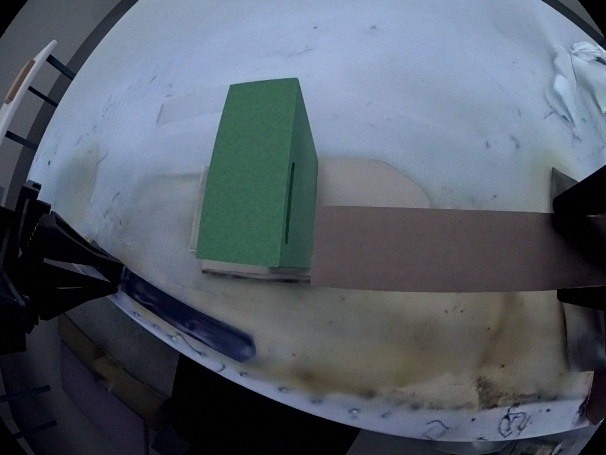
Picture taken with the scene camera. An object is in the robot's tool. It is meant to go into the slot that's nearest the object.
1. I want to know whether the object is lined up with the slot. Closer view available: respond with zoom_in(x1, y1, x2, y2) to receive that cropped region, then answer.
zoom_in(230, 30, 600, 400)
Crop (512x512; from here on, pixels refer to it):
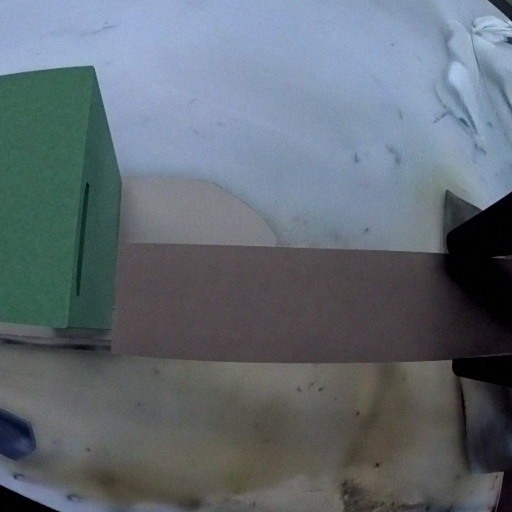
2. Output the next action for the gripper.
Tilt the object's tail end 10° farther from the camera, pivoting on its leading end. Shift the object 13.6 mm up in the image and 3.4 mm farther from the camera. Then slide it straight in.
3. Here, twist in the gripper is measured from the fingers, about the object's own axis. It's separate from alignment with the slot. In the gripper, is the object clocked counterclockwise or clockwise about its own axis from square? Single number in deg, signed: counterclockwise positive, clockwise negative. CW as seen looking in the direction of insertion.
1
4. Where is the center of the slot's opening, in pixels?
(82, 236)
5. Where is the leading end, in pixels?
(116, 297)
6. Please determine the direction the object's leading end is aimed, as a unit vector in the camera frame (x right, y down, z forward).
[-0.94, -0.03, 0.33]
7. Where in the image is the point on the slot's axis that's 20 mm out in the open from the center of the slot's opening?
(167, 239)
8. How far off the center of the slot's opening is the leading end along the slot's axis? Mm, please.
9.1 mm
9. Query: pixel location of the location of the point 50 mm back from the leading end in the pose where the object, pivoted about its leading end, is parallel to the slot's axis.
(325, 307)
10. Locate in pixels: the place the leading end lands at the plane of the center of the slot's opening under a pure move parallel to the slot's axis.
(76, 294)
